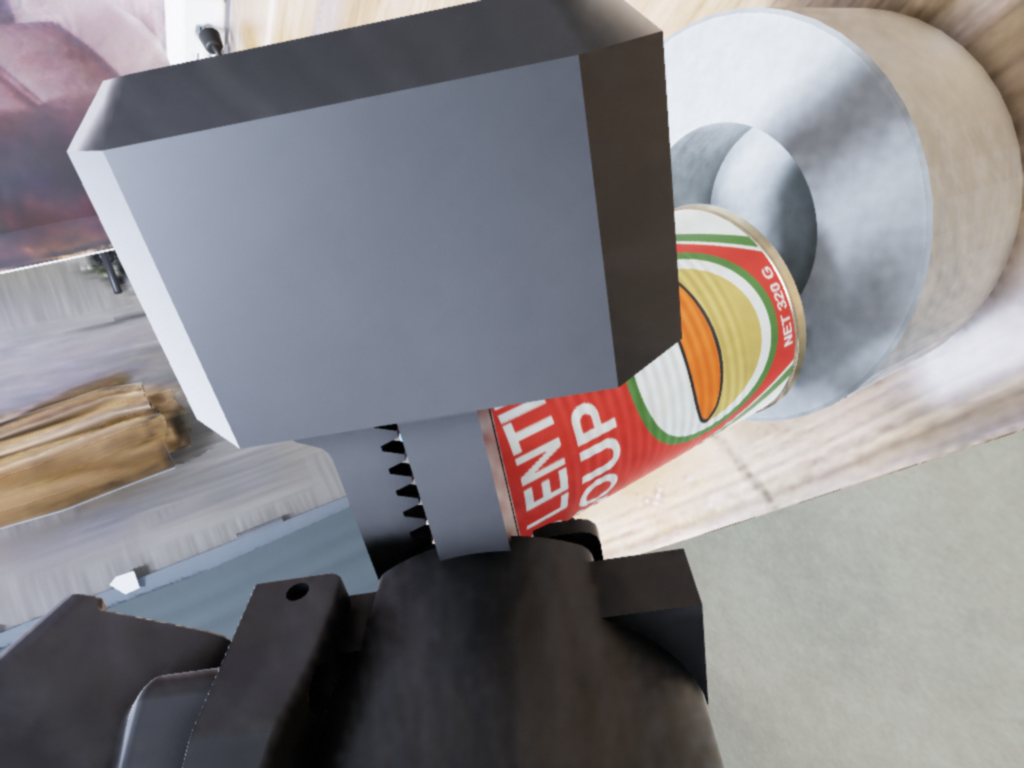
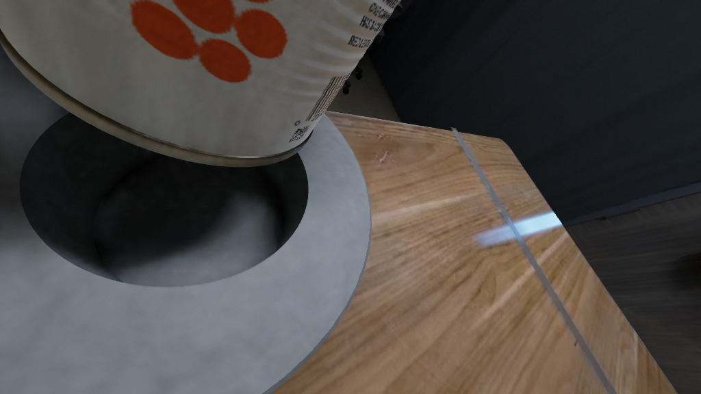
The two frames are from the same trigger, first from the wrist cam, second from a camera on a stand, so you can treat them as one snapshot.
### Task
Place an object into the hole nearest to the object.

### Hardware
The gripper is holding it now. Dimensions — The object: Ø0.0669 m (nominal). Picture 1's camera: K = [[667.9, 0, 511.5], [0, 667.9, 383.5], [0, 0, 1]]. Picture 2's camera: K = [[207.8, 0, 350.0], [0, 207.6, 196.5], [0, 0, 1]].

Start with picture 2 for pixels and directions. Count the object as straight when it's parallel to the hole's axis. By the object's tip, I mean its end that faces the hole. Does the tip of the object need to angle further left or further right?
Further right
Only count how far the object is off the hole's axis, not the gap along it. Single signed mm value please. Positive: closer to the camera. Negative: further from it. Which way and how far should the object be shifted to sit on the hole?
23.0
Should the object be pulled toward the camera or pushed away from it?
pulled
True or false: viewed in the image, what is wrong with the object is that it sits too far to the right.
True
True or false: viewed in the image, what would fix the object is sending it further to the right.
False
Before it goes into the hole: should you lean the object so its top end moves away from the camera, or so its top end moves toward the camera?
toward
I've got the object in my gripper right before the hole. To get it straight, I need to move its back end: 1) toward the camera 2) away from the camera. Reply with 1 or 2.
1
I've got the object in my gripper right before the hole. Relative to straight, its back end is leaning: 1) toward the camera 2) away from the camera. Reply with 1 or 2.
2
